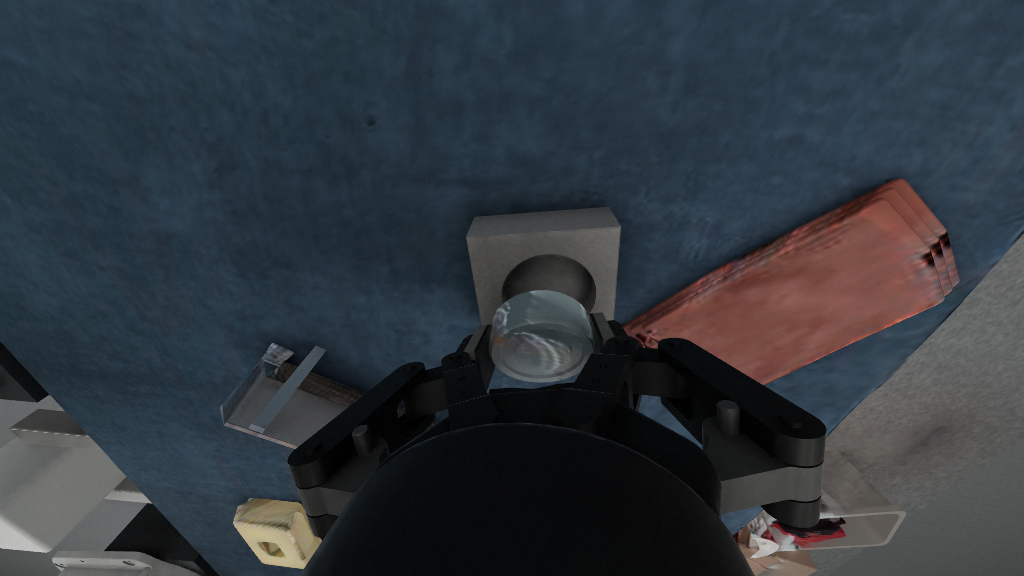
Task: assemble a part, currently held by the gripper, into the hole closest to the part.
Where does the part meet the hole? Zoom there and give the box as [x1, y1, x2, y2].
[440, 190, 630, 380]
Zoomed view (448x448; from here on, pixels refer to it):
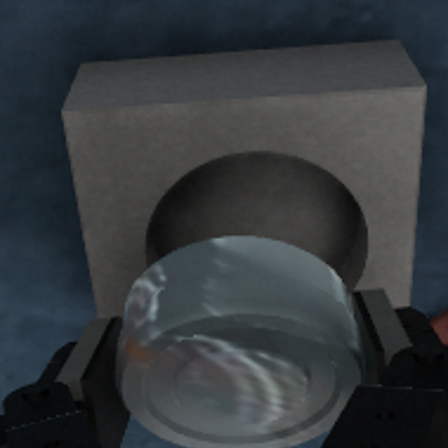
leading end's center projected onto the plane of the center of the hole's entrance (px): (234, 272)
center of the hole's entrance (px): (255, 251)
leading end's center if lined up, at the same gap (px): (258, 289)
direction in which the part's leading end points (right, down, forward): [0.02, -0.69, 0.72]

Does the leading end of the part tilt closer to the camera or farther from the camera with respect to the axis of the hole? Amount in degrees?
closer, 12°

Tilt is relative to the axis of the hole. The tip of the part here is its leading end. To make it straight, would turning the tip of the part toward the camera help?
No

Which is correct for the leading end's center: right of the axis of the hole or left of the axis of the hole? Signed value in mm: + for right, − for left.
-5.4

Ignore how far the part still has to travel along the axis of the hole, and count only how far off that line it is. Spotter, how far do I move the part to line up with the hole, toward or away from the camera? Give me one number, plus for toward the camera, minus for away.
+5.8 mm

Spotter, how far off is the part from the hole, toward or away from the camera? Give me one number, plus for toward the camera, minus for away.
-5.8 mm
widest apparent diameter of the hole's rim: 224 px
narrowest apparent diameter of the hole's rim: 186 px
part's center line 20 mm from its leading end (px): (240, 383)
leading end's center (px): (236, 310)
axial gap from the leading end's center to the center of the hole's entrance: 15.4 mm
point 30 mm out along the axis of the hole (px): (261, 329)
